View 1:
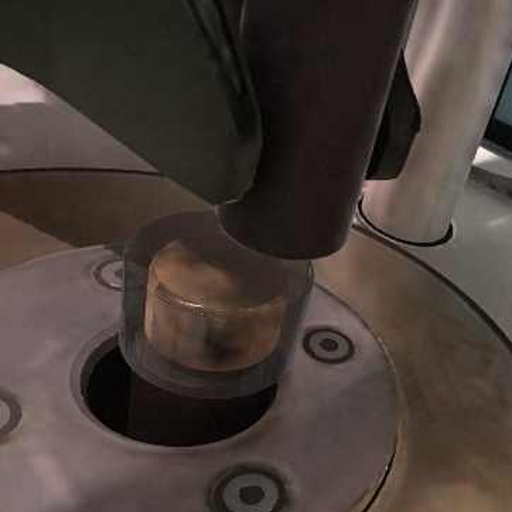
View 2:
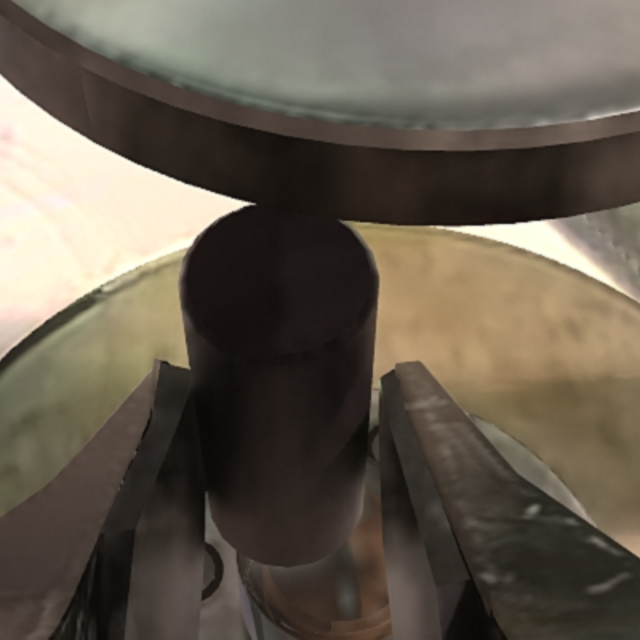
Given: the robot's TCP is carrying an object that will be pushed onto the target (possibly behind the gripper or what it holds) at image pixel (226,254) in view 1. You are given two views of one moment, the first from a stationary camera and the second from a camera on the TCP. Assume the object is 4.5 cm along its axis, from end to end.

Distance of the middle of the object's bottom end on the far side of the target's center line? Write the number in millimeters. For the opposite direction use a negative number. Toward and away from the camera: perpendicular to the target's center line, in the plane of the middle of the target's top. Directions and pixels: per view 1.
1.8

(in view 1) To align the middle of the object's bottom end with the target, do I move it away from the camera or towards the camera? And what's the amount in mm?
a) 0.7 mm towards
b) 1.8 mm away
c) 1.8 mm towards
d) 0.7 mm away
c

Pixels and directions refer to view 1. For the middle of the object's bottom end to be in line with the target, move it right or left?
Left

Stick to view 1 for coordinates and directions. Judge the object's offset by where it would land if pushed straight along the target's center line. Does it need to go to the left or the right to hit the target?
left

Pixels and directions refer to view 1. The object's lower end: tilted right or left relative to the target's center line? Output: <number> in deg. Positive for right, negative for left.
0

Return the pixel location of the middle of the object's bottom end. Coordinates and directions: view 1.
(283, 224)

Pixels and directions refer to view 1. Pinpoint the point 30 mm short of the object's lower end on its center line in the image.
(327, 17)

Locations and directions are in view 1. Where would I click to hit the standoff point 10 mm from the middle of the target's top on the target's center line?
(235, 195)

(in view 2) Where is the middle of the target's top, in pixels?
(339, 541)

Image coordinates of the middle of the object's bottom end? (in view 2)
(286, 496)

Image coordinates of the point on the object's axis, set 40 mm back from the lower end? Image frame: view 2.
(279, 305)

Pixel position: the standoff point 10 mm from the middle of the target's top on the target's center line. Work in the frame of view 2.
(340, 504)

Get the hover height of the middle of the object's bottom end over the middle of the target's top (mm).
5.8 mm

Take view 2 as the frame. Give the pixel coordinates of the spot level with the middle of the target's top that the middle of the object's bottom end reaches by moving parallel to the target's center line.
(286, 517)

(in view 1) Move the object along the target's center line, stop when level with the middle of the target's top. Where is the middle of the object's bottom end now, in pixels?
(277, 256)

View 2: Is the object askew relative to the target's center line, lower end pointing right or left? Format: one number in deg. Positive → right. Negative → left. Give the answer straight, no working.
0

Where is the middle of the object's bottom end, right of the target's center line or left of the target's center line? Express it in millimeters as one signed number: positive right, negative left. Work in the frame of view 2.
-6.2

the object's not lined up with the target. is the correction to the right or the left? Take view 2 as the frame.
to the right
